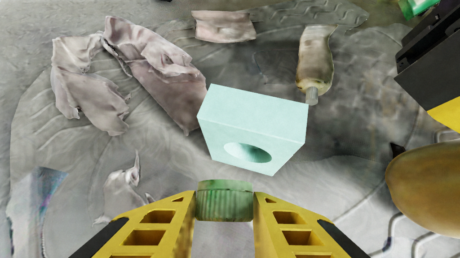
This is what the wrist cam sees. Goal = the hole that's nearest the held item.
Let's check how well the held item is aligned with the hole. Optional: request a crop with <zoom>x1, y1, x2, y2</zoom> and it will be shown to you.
<zoom>160, 80, 310, 230</zoom>
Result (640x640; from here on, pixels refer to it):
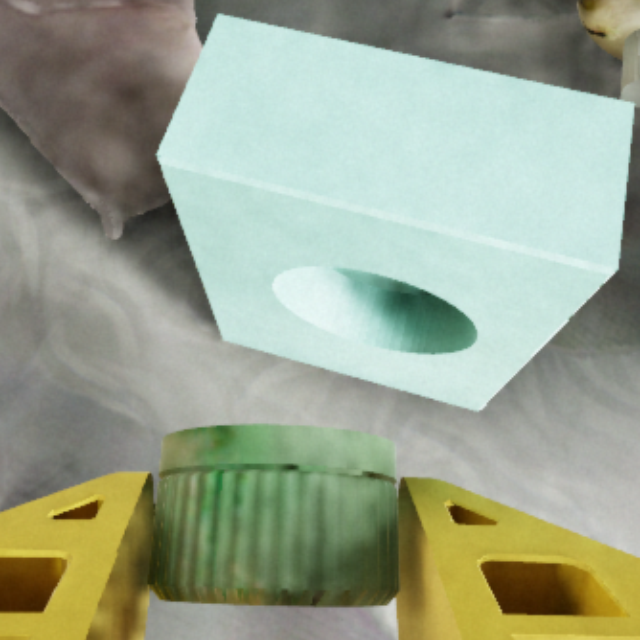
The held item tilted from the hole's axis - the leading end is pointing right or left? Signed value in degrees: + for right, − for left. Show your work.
Leading end at (279, 445)
10 mm back along its center line: (276, 534)
If it were straight, that would be at (254, 530)
The difference has a component of 21.8 px right
At about 8.53 px/mm, that's 21.8 / 8.53 = 2.6 mm
Its tail end leans asin(2.6 / 10) = 15° that way, so its leading end points left
=> -15
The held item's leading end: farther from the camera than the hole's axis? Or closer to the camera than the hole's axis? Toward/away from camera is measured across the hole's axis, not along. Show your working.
Leading end at (279, 445), hole at (372, 314)
Gap along the axis ≈ 22.5 mm
Pushed straight in, it lands at (326, 281)
Its miss has a component of 18.9 px closer to the camera
Scale that way ≈ 2.45 px/mm
Offset = 18.9 / 2.45 = 7.7 mm
=> Closer
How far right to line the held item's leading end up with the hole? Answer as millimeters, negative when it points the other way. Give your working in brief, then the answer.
Leading end at (279, 445), hole at (372, 314)
Gap along the axis ≈ 22.5 mm
Pushed straight in, it lands at (326, 281)
Its miss has a component of 52.5 px left
Scale that way ≈ 7.12 px/mm
Offset = 52.5 / 7.12 = 7.4 mm
=> 7.4
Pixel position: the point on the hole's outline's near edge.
(386, 276)
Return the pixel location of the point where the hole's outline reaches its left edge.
(272, 285)
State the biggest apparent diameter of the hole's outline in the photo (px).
210 px
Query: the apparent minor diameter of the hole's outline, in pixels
71 px
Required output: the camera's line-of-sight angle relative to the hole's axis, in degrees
71°
